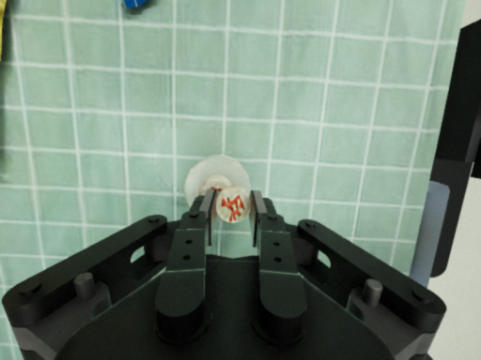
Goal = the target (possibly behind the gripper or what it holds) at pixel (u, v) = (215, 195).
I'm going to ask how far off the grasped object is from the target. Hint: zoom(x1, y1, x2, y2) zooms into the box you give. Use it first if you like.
zoom(180, 150, 280, 250)
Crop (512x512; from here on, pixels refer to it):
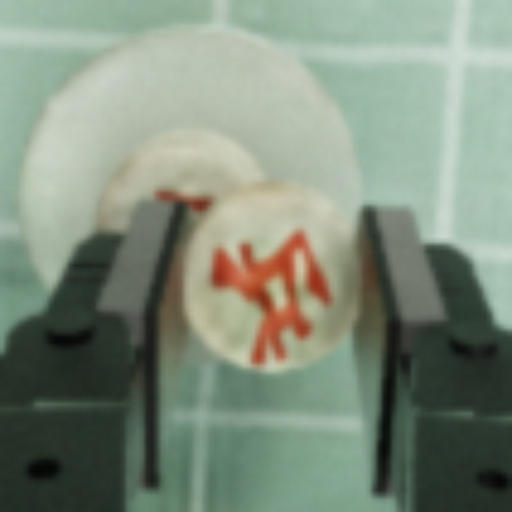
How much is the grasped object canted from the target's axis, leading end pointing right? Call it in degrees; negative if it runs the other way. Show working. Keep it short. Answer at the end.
Leading end at [272, 265]
10 mm back along its center line: [272, 284]
If it were straight, that would be at [270, 287]
The difference has a component of 1.1 px right
At about 7.57 px/mm, that's 1.1 / 7.57 = 0.1 mm
Its tail end leans asin(0.1 / 10) = 1° that way, so its leading end points left
=> -1
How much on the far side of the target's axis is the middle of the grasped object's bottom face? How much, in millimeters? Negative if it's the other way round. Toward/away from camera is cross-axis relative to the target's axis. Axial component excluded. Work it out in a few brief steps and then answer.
Leading end at [272, 265], target at [180, 234]
Gap along the axis ≈ 2.6 mm
Pushed straight on, it lands at [273, 260]
Its miss has a component of 4.2 px away from the camera
Scale that way ≈ 6.71 px/mm
Offset = 4.2 / 6.71 = 0.6 mm
=> 0.6
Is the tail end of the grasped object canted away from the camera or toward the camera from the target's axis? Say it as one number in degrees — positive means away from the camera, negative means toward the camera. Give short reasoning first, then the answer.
If it were straight, the grasped object would be seen about 17° from end-on
It's seen about 15° from end-on
Its tail end leans 17 - 15 = 2° toward the camera, so its leading end points away from the camera
=> -2
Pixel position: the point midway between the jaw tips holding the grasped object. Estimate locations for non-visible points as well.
[272, 288]
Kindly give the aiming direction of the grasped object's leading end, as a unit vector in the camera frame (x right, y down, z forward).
[-0.03, -0.16, 0.99]
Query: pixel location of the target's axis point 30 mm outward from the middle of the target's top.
[153, 302]
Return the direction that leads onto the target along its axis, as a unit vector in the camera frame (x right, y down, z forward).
[0.00, -0.19, 0.98]
